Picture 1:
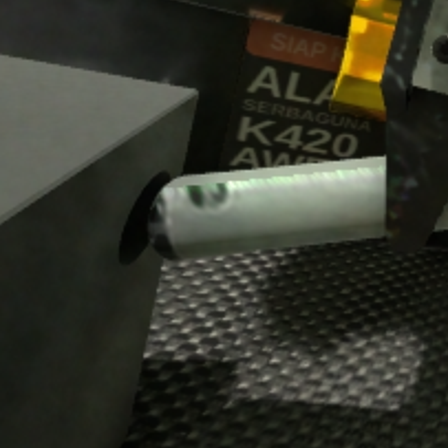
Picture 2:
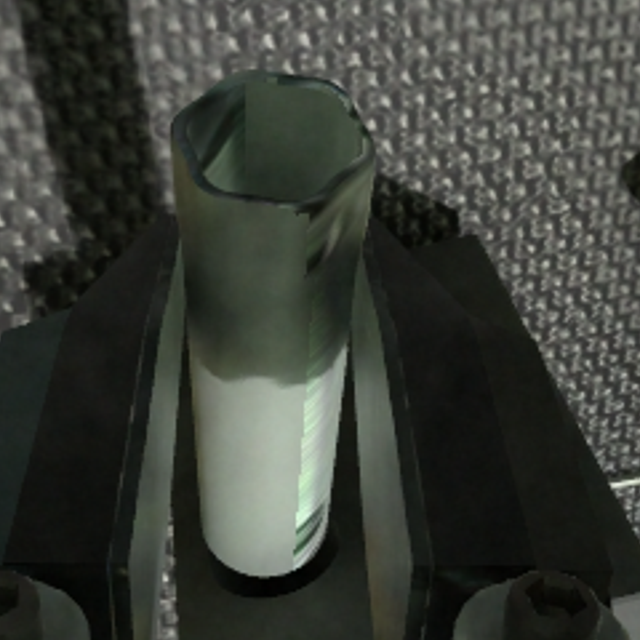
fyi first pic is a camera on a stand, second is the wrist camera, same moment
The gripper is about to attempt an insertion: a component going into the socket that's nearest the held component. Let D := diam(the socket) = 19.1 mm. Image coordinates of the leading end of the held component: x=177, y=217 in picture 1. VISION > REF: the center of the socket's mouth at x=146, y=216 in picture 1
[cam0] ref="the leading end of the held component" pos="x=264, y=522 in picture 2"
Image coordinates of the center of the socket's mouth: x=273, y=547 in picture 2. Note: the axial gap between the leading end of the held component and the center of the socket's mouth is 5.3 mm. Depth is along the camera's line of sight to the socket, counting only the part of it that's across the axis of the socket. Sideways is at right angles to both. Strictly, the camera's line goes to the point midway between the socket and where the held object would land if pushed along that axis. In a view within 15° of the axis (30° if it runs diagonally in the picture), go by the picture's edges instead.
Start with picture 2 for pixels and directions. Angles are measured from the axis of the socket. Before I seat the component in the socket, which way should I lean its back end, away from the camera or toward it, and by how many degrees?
Away from the camera, by 22 degrees.

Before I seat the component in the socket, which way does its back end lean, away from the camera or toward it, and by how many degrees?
Toward the camera, by 22 degrees.

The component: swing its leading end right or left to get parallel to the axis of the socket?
right

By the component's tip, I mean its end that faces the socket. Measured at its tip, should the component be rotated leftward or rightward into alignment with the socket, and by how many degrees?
Rightward, 8°

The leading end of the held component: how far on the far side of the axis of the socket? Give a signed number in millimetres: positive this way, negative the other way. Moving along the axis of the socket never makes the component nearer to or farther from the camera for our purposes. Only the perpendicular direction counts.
0
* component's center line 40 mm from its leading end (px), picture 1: x=369, y=197
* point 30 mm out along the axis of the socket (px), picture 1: x=303, y=232
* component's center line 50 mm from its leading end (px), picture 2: x=268, y=296
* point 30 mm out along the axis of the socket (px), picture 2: x=220, y=379
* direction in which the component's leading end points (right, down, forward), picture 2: [-0.02, 0.56, 0.83]
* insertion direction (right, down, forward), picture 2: [0.22, 0.78, 0.58]
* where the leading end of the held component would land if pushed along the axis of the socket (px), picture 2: x=272, y=549
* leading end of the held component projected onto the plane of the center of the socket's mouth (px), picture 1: x=147, y=214

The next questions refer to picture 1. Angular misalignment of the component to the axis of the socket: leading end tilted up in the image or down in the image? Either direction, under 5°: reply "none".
down
